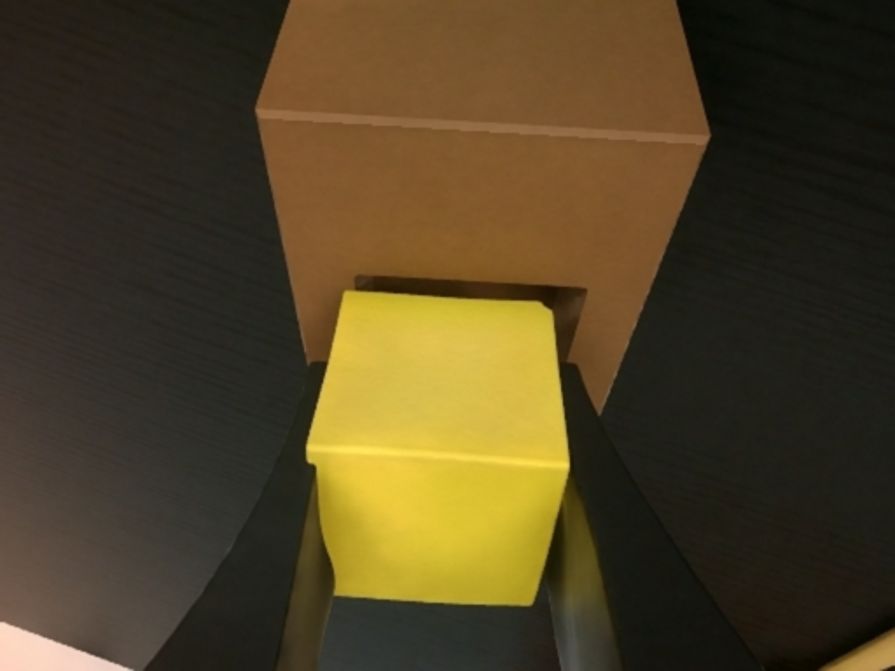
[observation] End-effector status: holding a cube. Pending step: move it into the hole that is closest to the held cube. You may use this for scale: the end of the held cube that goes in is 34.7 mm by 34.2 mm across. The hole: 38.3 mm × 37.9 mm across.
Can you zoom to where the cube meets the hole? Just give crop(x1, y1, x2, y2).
crop(190, 161, 700, 671)
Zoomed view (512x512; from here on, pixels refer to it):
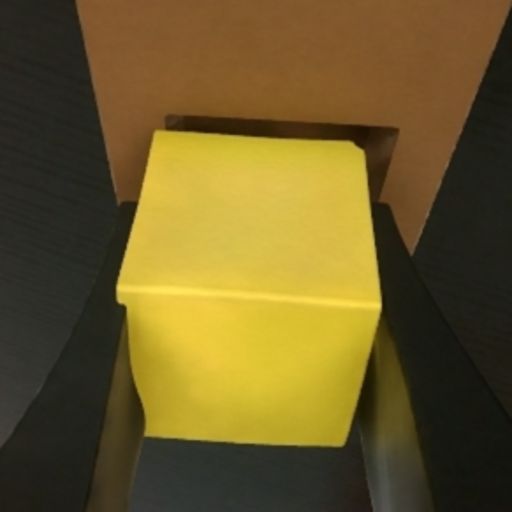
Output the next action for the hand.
Swing the cube's rear end 15° away from the camera, pivoting on its leading end. Shift the cube 3.7 mm right. Then slide it straight in.
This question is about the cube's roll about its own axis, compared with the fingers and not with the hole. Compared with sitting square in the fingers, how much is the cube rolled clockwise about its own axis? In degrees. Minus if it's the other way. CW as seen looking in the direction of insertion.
0
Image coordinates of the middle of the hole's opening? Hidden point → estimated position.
(274, 188)
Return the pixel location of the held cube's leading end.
(253, 211)
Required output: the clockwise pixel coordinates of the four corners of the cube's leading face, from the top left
(153, 127), (363, 139), (337, 282), (158, 273)
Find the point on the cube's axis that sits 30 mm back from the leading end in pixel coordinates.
(248, 348)
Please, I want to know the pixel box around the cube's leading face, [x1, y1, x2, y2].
[153, 127, 363, 282]
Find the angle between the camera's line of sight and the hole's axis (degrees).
54°
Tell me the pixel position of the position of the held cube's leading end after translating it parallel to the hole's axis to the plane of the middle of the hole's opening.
(254, 189)
